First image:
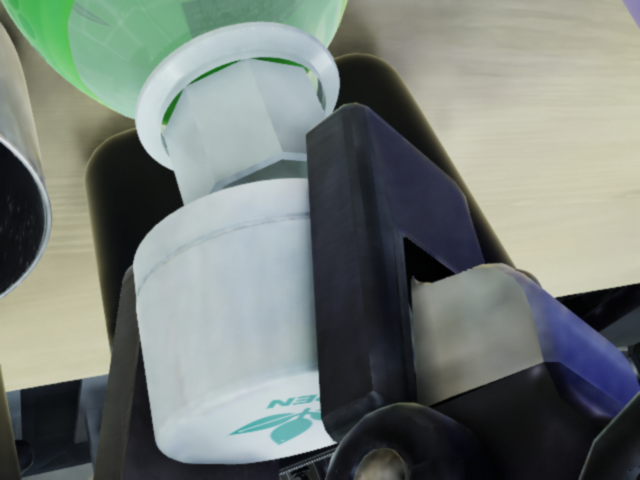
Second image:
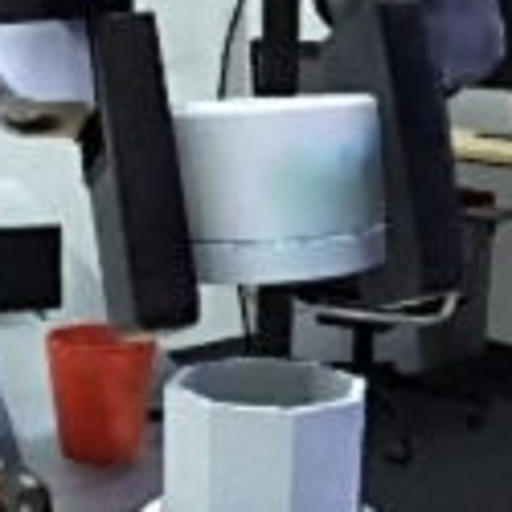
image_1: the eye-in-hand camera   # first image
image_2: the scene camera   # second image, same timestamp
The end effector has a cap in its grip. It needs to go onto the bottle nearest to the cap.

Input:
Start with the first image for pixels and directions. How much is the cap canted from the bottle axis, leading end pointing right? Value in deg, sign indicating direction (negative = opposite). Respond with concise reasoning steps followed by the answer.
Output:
Leading end at (259, 251)
20 mm back along its center line: (296, 414)
If it were straight, that would be at (313, 408)
The difference has a component of 17.5 px left
At about 9.59 px/mm, that's 17.5 / 9.59 = 1.8 mm
Its rear end leans asin(1.8 / 20) = 5° that way, so its leading end points right
Answer: 5
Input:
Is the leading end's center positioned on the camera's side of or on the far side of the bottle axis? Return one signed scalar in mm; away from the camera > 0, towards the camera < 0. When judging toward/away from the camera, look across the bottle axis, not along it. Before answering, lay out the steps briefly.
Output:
The first image: leading end at (259, 251), bottle at (277, 208)
The second image: leading end at (268, 264), bottle at (267, 383)
Let g be the gap along the axis, d the offset away from the first image's camera, and s the offset to the right in the first image
s ≈ -4.0 mm
In the first image it looks 4.1 mm out along the axis: 0.84 g + 0.54 d + 0.01 s = 4.1
In the second image it looks 15.1 mm out along the axis: 0.96 g - 0.26 d - 0.08 s = 15.1
Solving: g = 12.3 mm, d = -11.5 mm
Answer: -11.5
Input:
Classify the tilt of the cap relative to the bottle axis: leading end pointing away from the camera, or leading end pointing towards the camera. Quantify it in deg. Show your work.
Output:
Leading end at (259, 251)
20 mm back along its center line: (296, 414)
If it were straight, that would be at (313, 408)
The difference has a component of 0.6 px away from the camera
At about 2.91 px/mm, that's 0.6 / 2.91 = 0.2 mm
Its rear end leans asin(0.2 / 20) = 1° that way, so its leading end points towards the camera
Answer: towards, 1°
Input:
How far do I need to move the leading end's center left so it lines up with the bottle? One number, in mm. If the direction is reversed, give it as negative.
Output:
-4.0
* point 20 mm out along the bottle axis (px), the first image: (323, 333)
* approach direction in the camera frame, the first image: [-0.32, -0.81, 0.49]
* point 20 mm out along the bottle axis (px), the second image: (271, 217)
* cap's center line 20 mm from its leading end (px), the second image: (256, 107)
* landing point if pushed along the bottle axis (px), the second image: (265, 357)
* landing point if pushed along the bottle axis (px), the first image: (232, 171)
